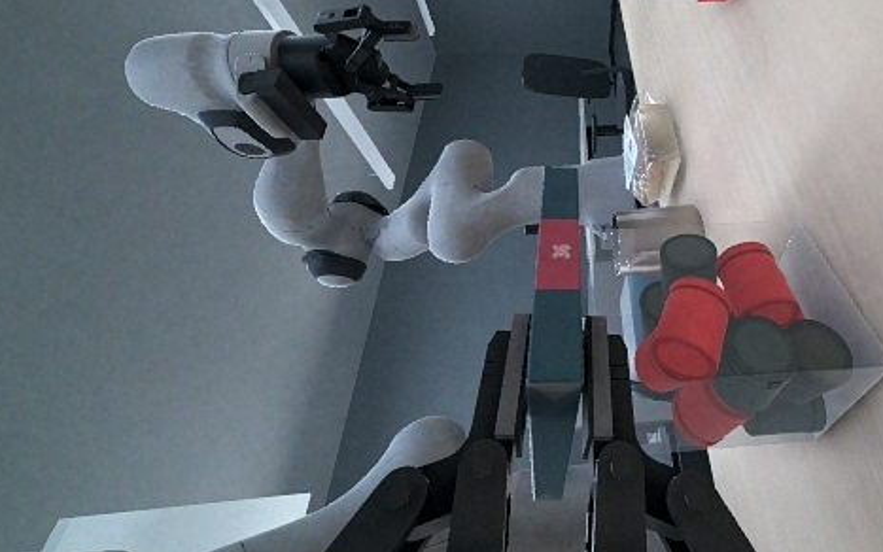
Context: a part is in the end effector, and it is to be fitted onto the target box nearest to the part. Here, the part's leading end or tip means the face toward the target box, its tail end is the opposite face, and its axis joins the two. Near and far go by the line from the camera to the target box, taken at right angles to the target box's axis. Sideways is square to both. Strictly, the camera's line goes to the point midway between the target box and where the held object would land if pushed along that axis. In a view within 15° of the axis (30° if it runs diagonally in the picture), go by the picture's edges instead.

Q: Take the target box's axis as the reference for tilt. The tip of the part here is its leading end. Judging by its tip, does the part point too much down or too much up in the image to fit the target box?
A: down
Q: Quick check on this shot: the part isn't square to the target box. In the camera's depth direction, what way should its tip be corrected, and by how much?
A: Toward the camera, 4°
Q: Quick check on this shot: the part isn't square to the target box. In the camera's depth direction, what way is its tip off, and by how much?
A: Away from the camera, 4°
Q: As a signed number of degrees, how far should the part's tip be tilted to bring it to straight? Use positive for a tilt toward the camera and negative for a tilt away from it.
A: +4°
